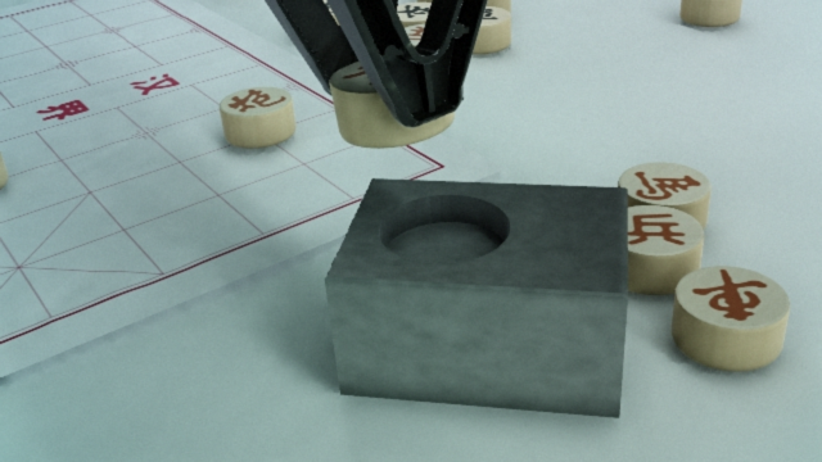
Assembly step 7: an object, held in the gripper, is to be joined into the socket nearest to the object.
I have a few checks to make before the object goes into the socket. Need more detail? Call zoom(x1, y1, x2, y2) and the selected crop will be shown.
zoom(170, 0, 550, 380)
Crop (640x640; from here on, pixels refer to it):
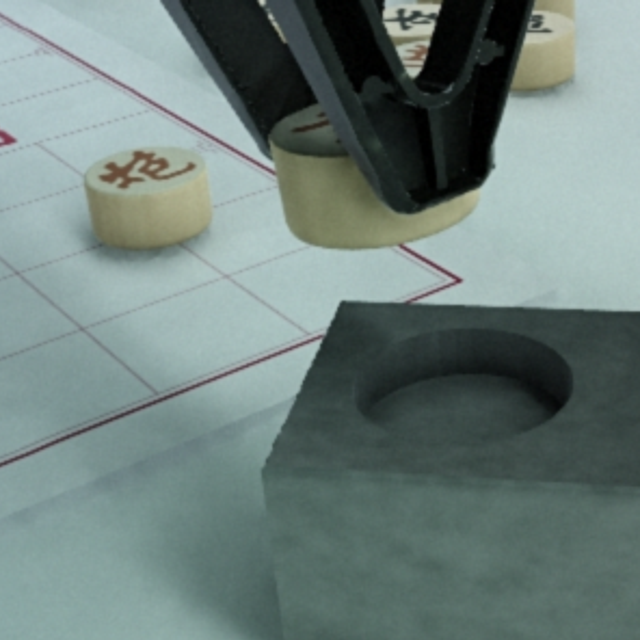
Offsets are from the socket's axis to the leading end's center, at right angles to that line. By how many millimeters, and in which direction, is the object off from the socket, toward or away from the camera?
3.3 mm away from the camera
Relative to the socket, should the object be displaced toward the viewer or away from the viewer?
Toward the viewer
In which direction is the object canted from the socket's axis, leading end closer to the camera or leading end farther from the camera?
Closer
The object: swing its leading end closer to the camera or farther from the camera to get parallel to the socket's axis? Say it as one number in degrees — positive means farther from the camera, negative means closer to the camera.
3.0
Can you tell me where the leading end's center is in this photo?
(384, 211)
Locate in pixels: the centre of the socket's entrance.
(462, 383)
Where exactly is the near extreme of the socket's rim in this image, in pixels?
(468, 444)
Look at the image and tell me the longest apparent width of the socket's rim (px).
221 px
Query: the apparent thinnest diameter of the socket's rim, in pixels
116 px
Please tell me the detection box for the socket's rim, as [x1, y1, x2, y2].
[352, 328, 573, 444]
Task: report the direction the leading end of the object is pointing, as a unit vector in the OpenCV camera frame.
[0.15, 0.87, 0.48]
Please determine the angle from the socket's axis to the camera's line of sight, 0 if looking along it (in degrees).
58.5°
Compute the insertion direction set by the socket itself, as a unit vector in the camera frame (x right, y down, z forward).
[0.06, 0.85, 0.52]
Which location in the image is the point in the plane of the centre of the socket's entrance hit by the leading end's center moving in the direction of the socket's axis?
(397, 374)
